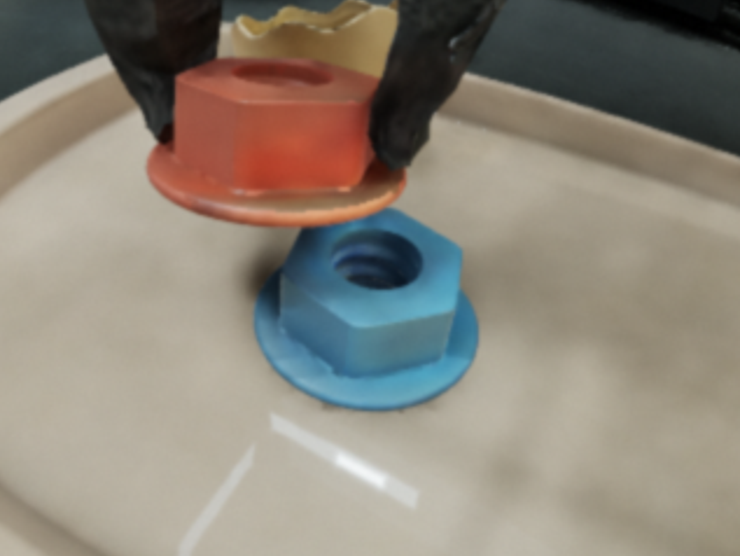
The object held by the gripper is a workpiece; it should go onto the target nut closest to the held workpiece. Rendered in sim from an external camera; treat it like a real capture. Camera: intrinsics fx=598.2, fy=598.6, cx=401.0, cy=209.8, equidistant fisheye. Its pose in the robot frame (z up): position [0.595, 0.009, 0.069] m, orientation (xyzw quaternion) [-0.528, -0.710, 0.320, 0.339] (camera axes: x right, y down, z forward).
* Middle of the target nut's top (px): [376, 257]
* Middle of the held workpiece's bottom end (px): [276, 171]
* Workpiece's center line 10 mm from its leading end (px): [281, 98]
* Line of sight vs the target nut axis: 51°
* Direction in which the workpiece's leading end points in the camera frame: [-0.13, 0.90, 0.41]
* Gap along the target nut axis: 10 mm
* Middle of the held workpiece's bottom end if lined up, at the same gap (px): [386, 195]
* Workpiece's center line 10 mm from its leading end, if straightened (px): [279, 103]
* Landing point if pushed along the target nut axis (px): [274, 233]
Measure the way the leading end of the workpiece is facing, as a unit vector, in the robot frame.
[0.17, 0.05, -0.98]
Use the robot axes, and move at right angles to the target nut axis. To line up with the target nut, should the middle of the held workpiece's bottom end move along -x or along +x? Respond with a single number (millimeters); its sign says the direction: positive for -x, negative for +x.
+1
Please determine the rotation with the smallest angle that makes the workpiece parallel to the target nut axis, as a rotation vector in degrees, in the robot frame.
[-3, 10, 0]
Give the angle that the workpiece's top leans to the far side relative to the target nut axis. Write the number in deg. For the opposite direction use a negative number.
+10
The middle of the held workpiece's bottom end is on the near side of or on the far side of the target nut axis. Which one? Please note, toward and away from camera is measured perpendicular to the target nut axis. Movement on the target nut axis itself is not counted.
Far side
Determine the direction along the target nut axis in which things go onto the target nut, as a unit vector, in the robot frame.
[0.00, 0.00, -1.00]
